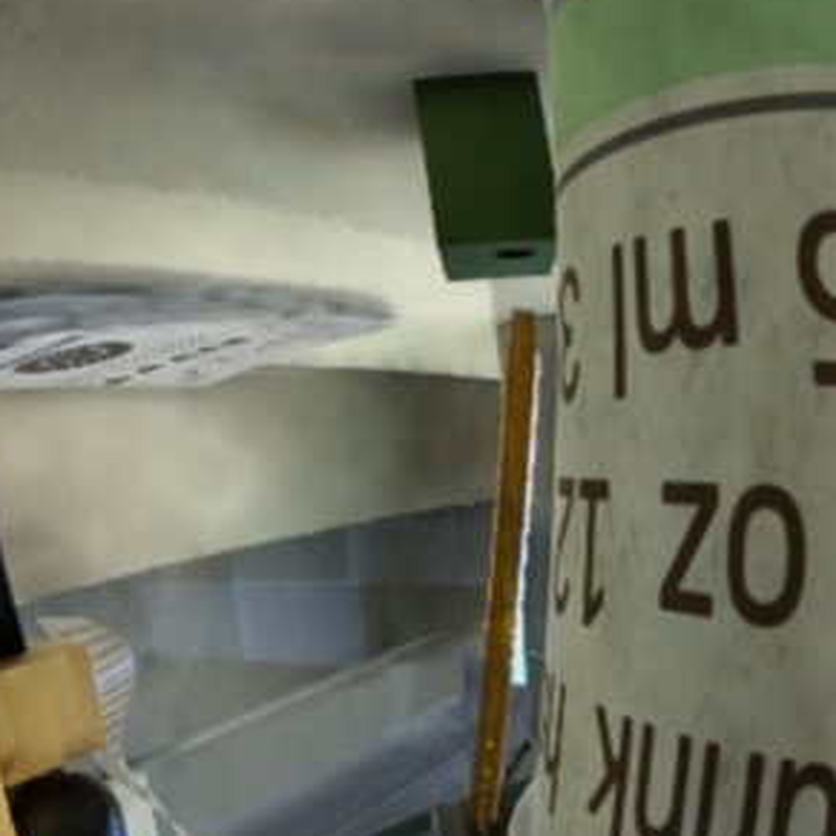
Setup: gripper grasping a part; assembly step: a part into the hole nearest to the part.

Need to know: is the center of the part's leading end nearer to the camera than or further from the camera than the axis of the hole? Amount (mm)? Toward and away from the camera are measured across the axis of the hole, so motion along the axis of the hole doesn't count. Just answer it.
further, 0.5 mm

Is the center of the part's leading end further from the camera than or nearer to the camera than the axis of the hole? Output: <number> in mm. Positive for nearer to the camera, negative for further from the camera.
-0.5

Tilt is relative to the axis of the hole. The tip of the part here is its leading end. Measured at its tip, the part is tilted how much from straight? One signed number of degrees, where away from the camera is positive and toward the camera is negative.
-2.2°

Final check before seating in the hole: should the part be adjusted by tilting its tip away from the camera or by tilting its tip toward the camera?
It should be adjusted by tilting its tip 2.2° away from the camera.

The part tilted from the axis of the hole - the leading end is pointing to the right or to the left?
right

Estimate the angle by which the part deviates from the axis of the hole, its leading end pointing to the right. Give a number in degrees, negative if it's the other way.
8.7
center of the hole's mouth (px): (514, 253)
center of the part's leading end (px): (524, 309)
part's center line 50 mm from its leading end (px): (504, 595)
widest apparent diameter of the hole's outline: 41 px
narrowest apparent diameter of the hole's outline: 9 px
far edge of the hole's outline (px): (515, 258)
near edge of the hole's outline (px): (513, 249)
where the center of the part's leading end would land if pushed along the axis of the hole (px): (517, 254)
